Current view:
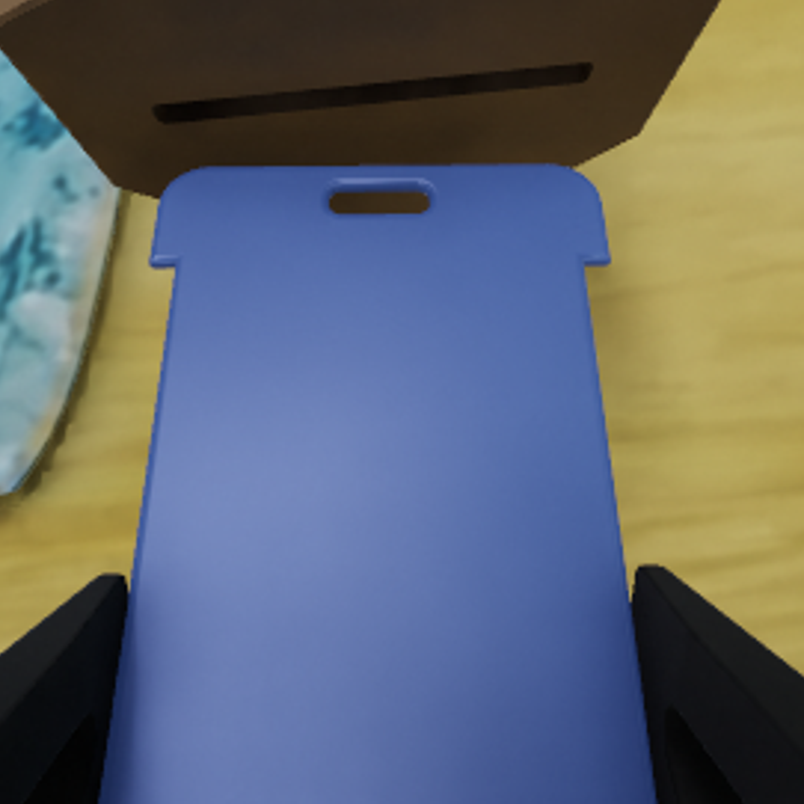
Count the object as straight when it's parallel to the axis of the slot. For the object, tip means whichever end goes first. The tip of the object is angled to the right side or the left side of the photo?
It is angled to the right side.
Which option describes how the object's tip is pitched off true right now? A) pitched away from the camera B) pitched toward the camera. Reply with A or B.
A
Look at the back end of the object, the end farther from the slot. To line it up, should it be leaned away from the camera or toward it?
Away
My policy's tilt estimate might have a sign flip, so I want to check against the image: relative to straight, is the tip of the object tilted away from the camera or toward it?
The tip is tilted away from the camera.
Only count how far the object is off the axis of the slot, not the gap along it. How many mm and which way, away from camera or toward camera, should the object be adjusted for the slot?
2.9 mm away from the camera.
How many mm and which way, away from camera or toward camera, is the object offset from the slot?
2.9 mm toward the camera.
